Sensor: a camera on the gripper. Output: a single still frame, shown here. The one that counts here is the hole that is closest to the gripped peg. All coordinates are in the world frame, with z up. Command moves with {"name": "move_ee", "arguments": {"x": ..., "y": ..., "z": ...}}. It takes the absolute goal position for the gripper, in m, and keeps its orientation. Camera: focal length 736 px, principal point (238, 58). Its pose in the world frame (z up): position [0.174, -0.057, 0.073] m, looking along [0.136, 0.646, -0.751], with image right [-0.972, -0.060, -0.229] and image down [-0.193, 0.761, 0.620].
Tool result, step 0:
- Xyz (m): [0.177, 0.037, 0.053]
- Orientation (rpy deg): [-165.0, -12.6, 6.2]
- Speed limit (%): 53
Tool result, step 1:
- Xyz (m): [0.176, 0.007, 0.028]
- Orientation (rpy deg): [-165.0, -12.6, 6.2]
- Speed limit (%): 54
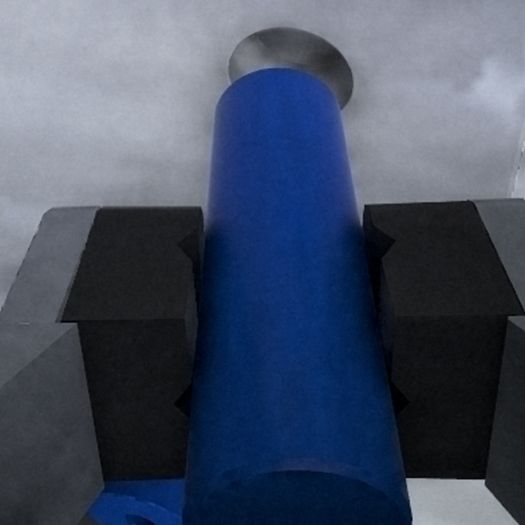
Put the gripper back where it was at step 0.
{"name": "move_ee", "arguments": {"x": 0.177, "y": 0.037, "z": 0.053}}

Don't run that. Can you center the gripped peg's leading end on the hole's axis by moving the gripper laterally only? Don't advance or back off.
{"name": "move_ee", "arguments": {"x": 0.176, "y": 0.007, "z": 0.028}}

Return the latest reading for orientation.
[-165.0, -12.6, 6.2]
